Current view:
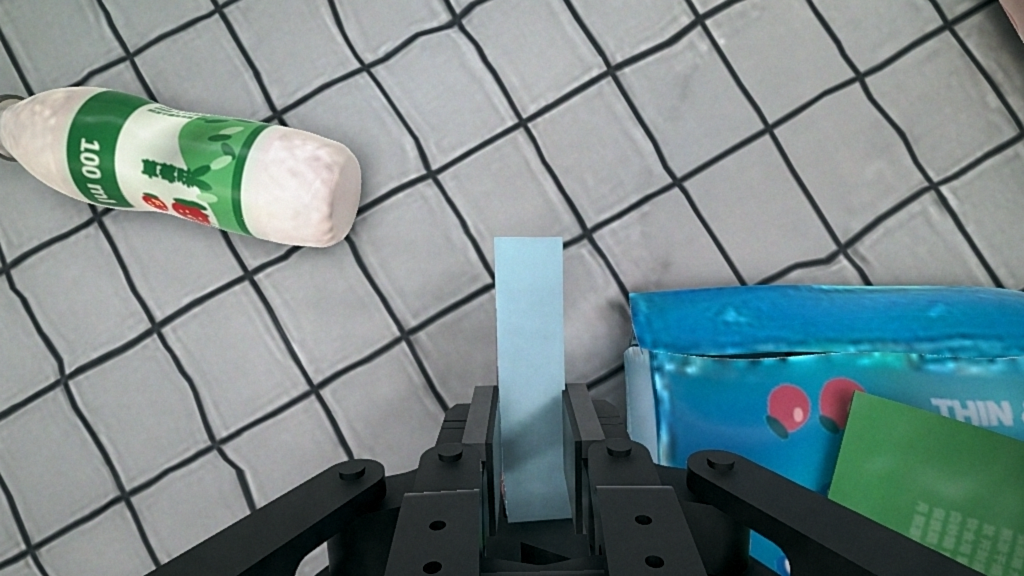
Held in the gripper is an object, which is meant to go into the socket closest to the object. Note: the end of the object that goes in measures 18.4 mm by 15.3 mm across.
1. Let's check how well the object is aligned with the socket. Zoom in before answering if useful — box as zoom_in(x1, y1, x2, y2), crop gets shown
zoom_in(370, 266, 680, 576)
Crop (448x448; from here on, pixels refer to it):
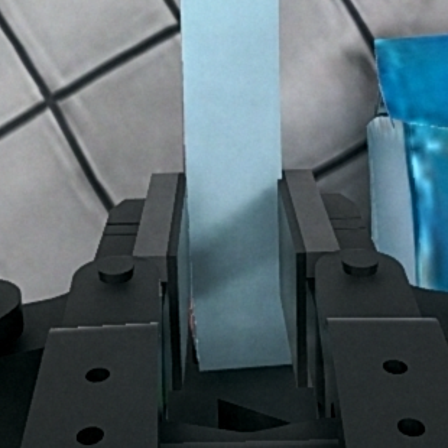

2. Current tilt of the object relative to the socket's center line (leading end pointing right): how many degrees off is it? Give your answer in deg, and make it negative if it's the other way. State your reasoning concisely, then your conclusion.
Leading end at [238, 344]
50 mm back along its center line: [233, 96]
If it were straight, that would be at [228, 95]
The difference has a component of 4.5 px right
At about 5.46 px/mm, that's 4.5 / 5.46 = 0.8 mm
Its rear end leans asin(0.8 / 50) = 1° that way, so its leading end points left
Final answer: -1

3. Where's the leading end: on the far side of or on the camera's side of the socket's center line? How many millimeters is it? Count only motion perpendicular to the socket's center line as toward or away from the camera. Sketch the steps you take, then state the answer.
Leading end at [238, 344], socket at [238, 338]
Gap along the axis ≈ 1.4 mm
Pushed straight in, it lands at [238, 350]
Its miss has a component of 12.0 px towards the camera
Scale that way ≈ 2.81 px/mm
Offset = 12.0 / 2.81 = 4.3 mm
Final answer: Camera's side, 4.3 mm

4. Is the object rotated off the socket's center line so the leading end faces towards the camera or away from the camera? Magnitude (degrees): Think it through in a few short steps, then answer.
Leading end at [238, 344]
50 mm back along its center line: [233, 96]
If it were straight, that would be at [228, 95]
The difference has a component of 1.2 px towards the camera
At about 1.41 px/mm, that's 1.2 / 1.41 = 0.9 mm
Its rear end leans asin(0.9 / 50) = 1° that way, so its leading end points away from the camera
Final answer: Away, 1°

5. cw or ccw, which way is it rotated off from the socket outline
ccw

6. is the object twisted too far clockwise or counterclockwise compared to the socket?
counterclockwise

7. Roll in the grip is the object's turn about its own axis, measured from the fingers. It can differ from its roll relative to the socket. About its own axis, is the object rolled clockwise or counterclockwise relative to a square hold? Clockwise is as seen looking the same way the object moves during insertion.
Counterclockwise
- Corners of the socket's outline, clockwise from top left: [191, 318], [284, 315], [290, 361], [188, 364]
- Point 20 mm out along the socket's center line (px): [235, 245]
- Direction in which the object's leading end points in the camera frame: [0.03, 0.98, 0.20]
